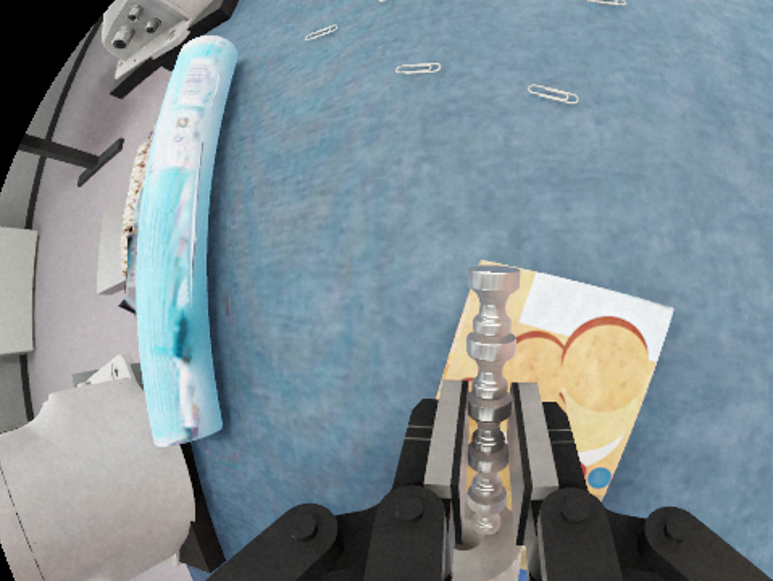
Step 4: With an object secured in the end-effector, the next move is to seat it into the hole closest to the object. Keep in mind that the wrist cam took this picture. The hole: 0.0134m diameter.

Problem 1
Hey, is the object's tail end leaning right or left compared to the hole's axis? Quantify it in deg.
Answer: 0°
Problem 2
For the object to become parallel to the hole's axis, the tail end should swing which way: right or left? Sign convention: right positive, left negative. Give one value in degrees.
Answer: 0
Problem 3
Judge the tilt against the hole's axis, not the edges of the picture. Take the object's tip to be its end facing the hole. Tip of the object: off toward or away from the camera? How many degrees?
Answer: Toward, 5°
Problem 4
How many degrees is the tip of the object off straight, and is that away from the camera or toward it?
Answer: 5°, toward the camera
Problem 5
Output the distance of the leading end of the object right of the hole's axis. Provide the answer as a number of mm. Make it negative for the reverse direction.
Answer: 7.7
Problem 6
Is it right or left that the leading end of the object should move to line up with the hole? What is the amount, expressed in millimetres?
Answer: left, 7.7 mm
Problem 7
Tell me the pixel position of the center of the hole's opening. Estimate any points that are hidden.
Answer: (463, 534)
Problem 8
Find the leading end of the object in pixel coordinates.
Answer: (486, 527)
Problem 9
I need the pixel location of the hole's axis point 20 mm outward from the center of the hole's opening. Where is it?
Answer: (461, 495)
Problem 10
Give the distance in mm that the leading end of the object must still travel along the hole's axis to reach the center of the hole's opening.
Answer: 3.8 mm
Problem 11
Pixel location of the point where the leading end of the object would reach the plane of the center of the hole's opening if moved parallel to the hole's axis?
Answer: (486, 533)
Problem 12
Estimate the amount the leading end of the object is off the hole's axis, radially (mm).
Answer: 7.7 mm
